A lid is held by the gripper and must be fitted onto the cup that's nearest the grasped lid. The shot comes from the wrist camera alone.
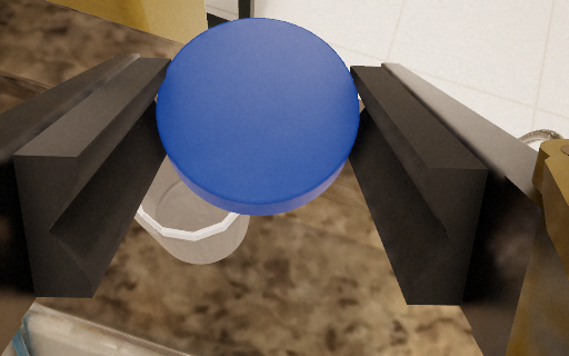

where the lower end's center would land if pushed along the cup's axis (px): (255, 186)
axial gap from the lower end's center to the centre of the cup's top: 0.0490 m
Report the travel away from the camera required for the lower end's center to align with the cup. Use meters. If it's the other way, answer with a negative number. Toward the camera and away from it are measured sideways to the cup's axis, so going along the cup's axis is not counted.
0.0061
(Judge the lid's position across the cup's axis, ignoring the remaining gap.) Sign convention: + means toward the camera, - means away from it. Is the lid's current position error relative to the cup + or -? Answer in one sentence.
The error is +.
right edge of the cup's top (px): (249, 169)
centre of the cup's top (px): (189, 176)
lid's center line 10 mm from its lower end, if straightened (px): (259, 104)
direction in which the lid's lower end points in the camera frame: [-0.05, 0.30, 0.95]
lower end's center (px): (258, 123)
